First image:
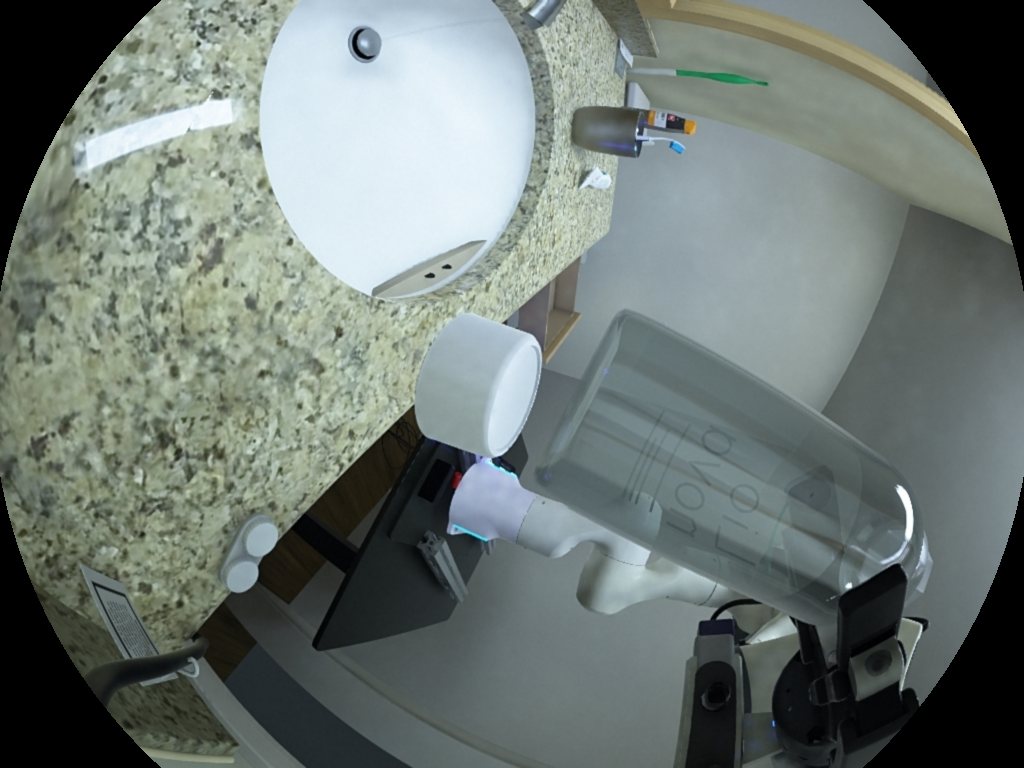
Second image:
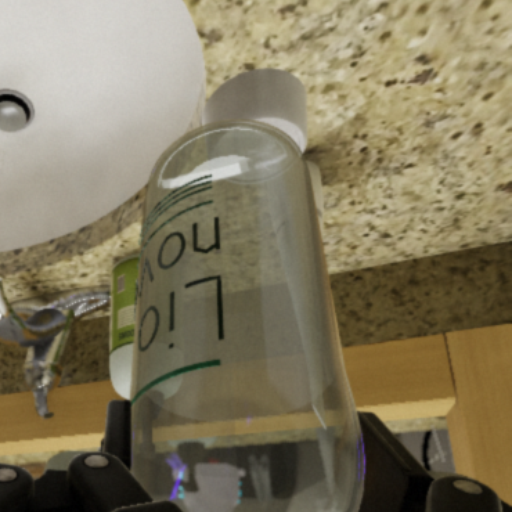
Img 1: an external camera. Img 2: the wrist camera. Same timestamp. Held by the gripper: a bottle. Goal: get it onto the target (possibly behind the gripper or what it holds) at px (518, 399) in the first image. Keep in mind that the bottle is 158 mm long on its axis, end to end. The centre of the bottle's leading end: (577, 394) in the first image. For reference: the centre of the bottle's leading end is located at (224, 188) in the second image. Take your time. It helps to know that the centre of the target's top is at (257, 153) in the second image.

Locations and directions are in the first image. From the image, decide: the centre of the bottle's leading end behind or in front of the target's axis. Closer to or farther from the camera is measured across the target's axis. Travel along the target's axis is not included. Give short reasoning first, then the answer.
The first image: leading end at (577, 394), target at (518, 399)
The second image: leading end at (224, 188), target at (257, 153)
Let g be the gap along the axis, d the offset away from the first image's camera, and s the offset downward in the first image
s ≈ -6.2 mm
In the first image it looks 15.2 mm out along the axis: 0.95 g + 0.3 d + 0.01 s = 15.2
In the second image it looks -11.9 mm across the axis (right is positive): -0.8 d + 0.6 s = -11.9
Solving: g = 12.8 mm, d = 10.2 mm
Answer: Behind
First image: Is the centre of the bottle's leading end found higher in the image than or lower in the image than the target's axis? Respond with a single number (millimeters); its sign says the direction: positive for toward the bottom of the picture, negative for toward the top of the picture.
-6.2
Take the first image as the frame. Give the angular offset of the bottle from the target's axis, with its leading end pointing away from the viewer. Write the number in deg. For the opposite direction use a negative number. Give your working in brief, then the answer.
If it were straight, the bottle would be seen about 81° from end-on
It's seen about 88° from end-on
Its back end leans 88 - 81 = 7° away from the viewer, so its leading end points toward the viewer
Answer: -7
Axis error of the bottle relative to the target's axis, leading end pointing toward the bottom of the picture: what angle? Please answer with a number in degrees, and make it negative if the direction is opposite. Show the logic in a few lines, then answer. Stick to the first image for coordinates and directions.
Leading end at (577, 394)
50 mm back along its center line: (727, 474)
If it were straight, that would be at (744, 450)
The difference has a component of 28.4 px toward the bottom of the picture
At about 3.6 px/mm, that's 28.4 / 3.6 = 7.9 mm
Its back end leans asin(7.9 / 50) = 9° that way, so its leading end points toward the top of the picture
Answer: -9
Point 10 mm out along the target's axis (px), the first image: (554, 411)
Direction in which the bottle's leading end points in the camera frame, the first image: [-0.86, -0.46, 0.22]
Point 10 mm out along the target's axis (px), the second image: (259, 176)
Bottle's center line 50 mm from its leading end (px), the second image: (229, 295)
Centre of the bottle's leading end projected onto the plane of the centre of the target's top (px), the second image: (222, 159)
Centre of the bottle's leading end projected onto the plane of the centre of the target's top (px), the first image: (535, 381)
